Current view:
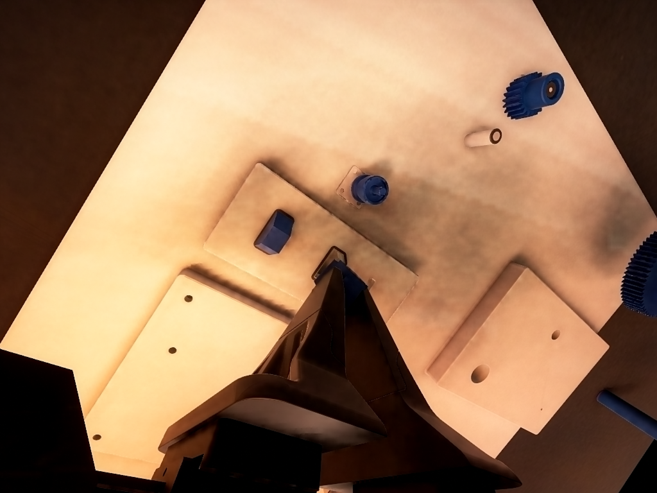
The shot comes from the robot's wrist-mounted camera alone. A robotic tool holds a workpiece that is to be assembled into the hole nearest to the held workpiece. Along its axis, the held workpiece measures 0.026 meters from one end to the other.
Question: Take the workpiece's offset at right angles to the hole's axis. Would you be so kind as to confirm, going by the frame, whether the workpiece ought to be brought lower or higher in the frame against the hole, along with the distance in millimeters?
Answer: Higher, 2.5 mm
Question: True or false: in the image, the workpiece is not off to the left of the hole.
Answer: False
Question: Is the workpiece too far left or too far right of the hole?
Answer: left
